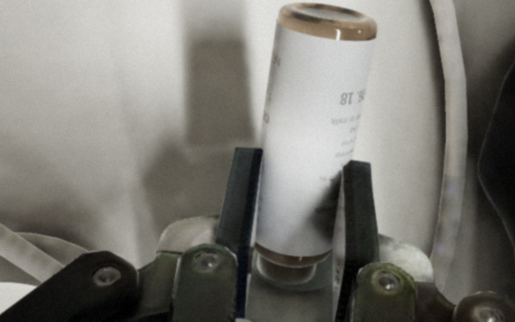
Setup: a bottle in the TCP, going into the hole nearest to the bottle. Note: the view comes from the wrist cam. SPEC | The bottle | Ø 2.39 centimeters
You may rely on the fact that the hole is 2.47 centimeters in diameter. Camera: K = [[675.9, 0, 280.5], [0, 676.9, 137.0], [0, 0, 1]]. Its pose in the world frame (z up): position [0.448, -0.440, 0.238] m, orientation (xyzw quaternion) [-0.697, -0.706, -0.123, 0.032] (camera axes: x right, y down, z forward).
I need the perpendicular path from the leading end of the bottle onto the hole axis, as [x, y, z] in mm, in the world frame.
[-1.5, 3.9, -4.2]

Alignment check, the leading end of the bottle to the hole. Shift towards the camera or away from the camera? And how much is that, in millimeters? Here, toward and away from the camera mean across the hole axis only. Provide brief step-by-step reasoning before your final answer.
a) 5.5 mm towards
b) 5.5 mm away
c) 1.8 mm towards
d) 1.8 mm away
Leading end at [285, 267], hole at [295, 262]
Gap along the axis ≈ 1.9 mm
Pushed straight in, it lands at [285, 272]
Its miss has a component of 12.1 px towards the camera
Scale that way ≈ 2.22 px/mm
Offset = 12.1 / 2.22 = 5.5 mm
Answer: b

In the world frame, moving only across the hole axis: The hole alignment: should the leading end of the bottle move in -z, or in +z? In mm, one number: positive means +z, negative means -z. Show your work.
Move right ≈ 2.5 mm, along [0.10, 0.96, 0.27]
Move away from the camera ≈ 5.4 mm, along [-0.32, 0.29, -0.90]
z: 2.5 × 0.27 + 5.4 × -0.9 = -4.2 mm
Answer: -4.2

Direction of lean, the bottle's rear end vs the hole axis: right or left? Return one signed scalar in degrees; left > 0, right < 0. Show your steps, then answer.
Leading end at [285, 267]
50 mm back along its center line: [315, 92]
If it were straight, that would be at [306, 98]
The difference has a component of 8.0 px right
At about 4.14 px/mm, that's 8.0 / 4.14 = 1.9 mm
Its rear end leans asin(1.9 / 50) = 2° that way, so its leading end points left
Answer: -2

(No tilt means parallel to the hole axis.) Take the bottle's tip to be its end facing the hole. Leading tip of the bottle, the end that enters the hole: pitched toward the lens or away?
Toward the lens

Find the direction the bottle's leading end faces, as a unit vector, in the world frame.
[0.96, -0.06, -0.26]
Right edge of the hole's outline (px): [339, 268]
